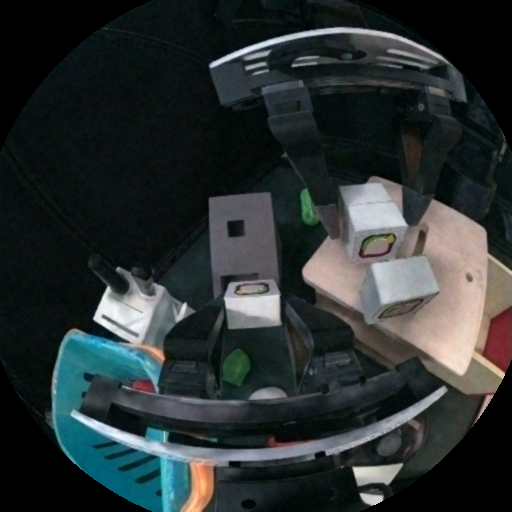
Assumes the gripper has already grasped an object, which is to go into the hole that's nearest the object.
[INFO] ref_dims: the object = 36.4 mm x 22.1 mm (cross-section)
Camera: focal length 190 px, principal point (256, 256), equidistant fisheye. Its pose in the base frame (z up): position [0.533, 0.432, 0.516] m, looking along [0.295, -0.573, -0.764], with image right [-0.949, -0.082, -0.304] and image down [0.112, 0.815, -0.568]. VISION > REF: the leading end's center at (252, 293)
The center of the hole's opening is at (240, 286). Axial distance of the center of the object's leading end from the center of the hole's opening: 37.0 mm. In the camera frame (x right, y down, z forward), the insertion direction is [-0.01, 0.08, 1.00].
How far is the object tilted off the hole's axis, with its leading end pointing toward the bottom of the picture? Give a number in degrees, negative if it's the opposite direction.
-13

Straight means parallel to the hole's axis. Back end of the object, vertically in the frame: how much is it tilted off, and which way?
13°, down

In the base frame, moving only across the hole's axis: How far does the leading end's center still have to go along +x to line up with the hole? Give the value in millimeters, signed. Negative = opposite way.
+12.1

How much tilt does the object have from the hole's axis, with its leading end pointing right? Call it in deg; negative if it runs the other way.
-1

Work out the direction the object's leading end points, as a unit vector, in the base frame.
[0.30, -0.69, -0.66]

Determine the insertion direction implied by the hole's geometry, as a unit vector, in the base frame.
[0.31, -0.50, -0.81]

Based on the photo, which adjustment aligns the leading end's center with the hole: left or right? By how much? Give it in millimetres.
13.0 mm left

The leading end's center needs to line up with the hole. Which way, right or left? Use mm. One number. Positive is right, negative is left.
-13.0

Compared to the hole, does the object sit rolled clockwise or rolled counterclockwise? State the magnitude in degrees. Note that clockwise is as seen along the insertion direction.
1° clockwise
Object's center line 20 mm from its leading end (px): (252, 303)
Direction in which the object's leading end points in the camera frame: [-0.03, -0.15, 0.99]
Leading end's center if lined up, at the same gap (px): (236, 290)
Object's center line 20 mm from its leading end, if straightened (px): (252, 296)
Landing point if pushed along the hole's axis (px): (253, 289)
